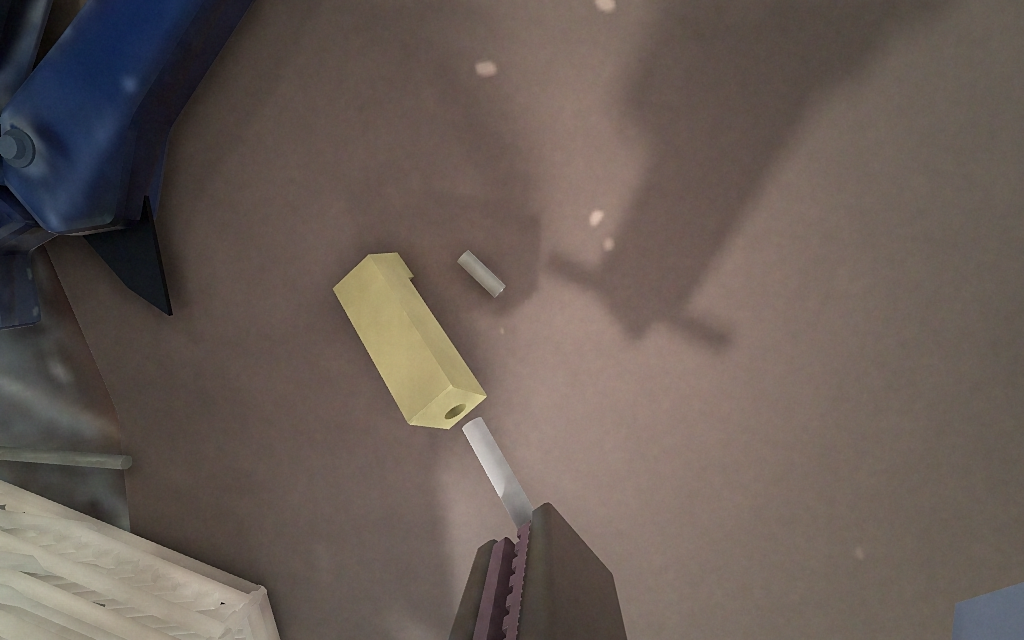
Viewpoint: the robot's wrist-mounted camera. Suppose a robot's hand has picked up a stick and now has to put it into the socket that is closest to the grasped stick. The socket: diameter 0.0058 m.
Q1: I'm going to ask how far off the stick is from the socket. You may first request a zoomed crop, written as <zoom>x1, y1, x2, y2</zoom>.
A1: <zoom>340, 360, 540, 560</zoom>
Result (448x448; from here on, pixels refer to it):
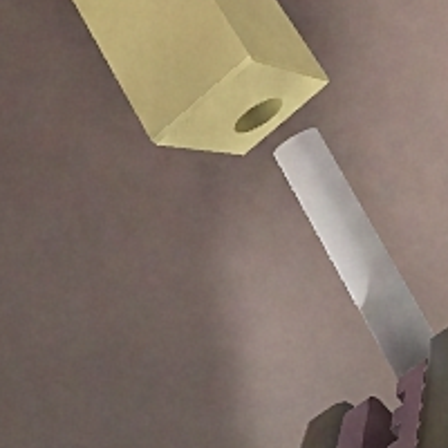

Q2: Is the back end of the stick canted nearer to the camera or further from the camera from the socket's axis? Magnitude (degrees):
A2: further, 6 degrees

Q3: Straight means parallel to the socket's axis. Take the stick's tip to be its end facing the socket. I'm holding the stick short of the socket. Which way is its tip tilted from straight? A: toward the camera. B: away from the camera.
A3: A

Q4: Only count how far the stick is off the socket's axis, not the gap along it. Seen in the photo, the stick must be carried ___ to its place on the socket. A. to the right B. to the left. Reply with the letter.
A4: B

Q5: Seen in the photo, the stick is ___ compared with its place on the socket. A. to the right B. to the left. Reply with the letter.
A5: A

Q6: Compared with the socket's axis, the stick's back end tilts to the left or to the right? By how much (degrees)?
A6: left, 3 degrees

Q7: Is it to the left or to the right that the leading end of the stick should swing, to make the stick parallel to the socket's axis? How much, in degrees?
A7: left, 3 degrees

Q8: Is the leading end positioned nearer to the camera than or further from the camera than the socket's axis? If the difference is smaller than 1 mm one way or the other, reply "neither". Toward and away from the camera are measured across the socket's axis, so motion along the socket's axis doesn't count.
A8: nearer

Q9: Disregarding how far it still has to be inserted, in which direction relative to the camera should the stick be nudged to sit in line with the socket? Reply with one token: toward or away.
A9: away

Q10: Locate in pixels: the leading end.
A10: [295, 141]

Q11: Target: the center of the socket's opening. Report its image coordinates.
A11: [258, 115]

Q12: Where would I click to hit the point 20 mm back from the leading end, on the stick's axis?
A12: [401, 331]

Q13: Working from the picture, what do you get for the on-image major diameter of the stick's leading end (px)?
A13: 50 px

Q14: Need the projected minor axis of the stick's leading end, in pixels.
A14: 11 px

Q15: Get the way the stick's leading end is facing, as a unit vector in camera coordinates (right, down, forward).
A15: [-0.51, -0.78, 0.36]

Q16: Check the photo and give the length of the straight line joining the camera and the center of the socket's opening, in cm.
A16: 11.5 cm

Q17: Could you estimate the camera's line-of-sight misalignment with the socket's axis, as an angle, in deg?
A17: 69 degrees

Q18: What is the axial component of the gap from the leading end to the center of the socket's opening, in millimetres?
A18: 6.1 mm

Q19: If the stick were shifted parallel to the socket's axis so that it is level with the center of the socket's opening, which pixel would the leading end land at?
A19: [264, 92]

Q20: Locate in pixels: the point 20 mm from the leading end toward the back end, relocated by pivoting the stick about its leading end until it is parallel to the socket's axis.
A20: [409, 323]

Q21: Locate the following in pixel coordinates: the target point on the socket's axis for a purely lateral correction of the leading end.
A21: [288, 164]
